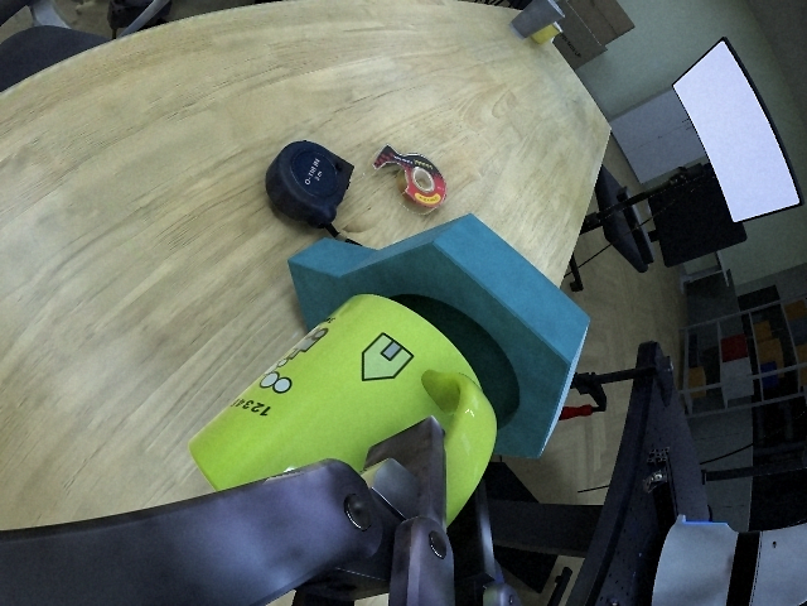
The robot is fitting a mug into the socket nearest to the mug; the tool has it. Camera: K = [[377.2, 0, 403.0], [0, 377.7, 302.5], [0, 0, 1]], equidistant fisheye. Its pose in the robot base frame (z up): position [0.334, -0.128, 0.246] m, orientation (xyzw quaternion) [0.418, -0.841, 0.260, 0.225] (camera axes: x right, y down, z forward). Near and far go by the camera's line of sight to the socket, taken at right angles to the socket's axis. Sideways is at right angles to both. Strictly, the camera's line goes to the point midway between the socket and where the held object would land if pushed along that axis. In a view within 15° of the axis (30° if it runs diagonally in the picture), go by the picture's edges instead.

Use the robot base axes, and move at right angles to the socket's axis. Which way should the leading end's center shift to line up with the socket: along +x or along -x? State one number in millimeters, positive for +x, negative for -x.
-13.2

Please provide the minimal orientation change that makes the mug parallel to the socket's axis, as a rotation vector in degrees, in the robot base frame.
[7, 0, -4]

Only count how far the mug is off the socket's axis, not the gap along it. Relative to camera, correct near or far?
Far

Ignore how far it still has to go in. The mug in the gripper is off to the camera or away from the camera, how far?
To the camera, 5.1 mm.

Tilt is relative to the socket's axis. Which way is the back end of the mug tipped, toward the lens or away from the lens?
Away from the lens

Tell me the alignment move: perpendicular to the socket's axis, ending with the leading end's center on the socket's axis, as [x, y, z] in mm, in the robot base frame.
[-13.2, 0.0, 0.2]
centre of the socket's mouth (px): [437, 371]
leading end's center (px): [408, 365]
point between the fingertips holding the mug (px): [428, 462]
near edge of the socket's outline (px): [480, 325]
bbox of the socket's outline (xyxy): [368, 294, 518, 433]
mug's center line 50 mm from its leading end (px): [336, 442]
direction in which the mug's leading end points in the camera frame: [0.62, -0.59, 0.52]
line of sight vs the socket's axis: 55°
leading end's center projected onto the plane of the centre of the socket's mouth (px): [423, 350]
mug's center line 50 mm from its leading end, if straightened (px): [337, 438]
